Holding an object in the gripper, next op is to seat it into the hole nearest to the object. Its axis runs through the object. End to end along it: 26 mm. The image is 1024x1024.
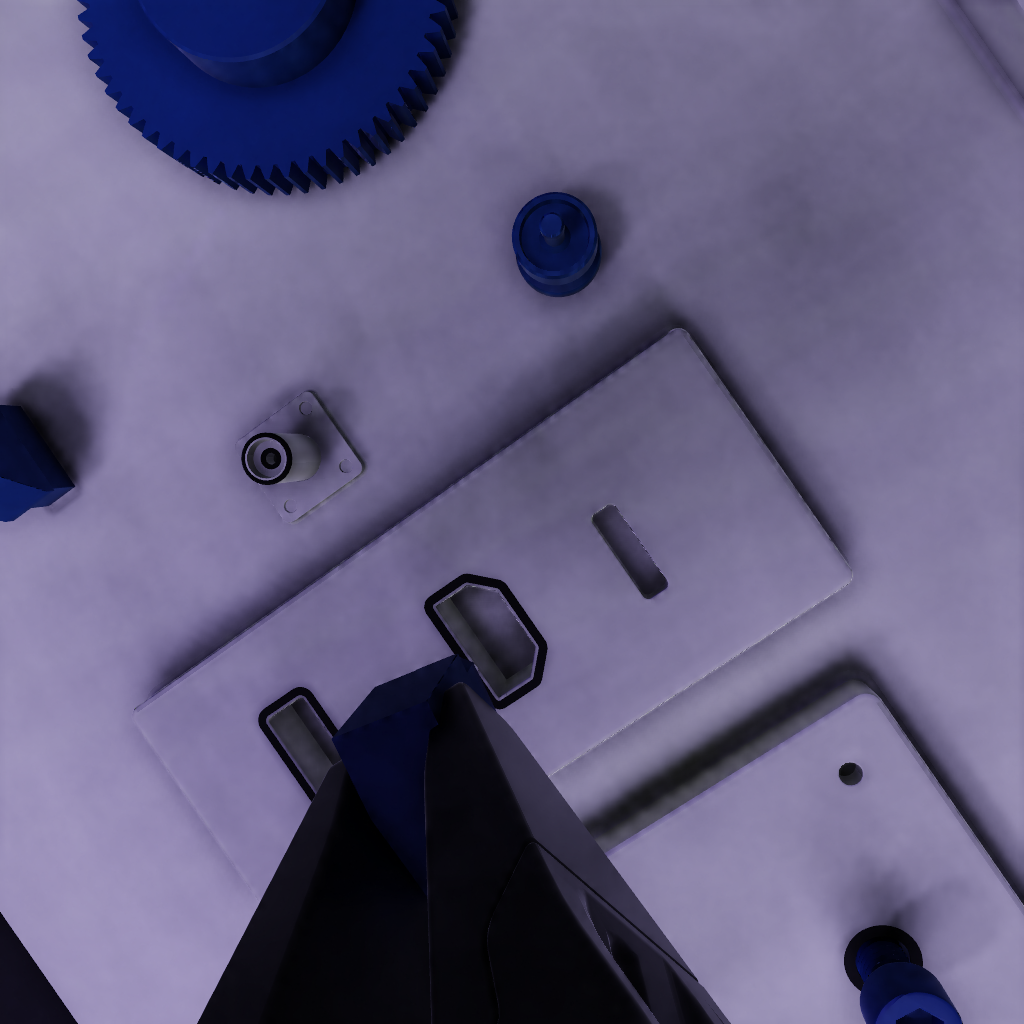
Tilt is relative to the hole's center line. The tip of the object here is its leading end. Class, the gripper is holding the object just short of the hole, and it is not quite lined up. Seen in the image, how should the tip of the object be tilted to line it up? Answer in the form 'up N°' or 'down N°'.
down 6°
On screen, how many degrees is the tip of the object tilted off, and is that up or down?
6°, up
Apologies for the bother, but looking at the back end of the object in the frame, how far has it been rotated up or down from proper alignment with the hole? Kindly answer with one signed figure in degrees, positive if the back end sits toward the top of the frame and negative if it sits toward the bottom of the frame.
-6°
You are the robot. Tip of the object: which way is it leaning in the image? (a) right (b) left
a
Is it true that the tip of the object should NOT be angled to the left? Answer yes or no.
no
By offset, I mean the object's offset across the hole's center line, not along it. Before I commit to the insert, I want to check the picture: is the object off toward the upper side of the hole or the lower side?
It's off toward the lower side in the picture.
